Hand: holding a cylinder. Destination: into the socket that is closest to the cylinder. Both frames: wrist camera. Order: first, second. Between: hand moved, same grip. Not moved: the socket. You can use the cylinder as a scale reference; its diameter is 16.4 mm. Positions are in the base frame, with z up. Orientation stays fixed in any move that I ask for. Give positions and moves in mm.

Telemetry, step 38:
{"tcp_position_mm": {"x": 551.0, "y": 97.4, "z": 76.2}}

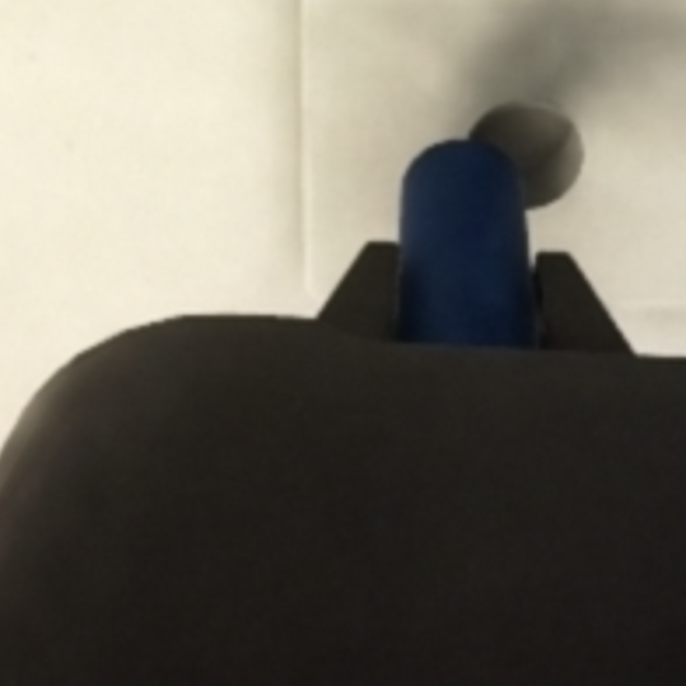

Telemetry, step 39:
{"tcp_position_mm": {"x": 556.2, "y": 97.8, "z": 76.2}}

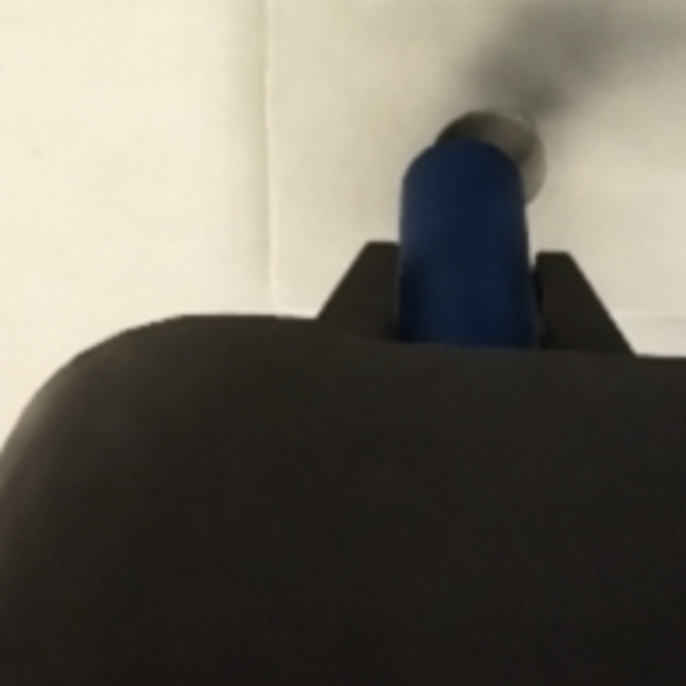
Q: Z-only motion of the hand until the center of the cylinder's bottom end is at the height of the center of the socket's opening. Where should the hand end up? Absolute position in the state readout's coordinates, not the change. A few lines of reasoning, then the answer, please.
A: Now at {"x": 556.2, "y": 97.8, "z": 76.2}
Move by {"x": 0.0, "y": 0.0, "z": -11.1}
x: 556.2 + 0.0 = 556.2
y: 97.8 + 0.0 = 97.8
z: 76.2 - 11.1 = 65.1
=> {"x": 556.2, "y": 97.8, "z": 65.1}
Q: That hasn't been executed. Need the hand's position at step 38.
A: {"x": 551.0, "y": 97.4, "z": 76.2}
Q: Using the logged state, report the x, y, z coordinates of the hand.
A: {"x": 556.2, "y": 97.8, "z": 76.2}
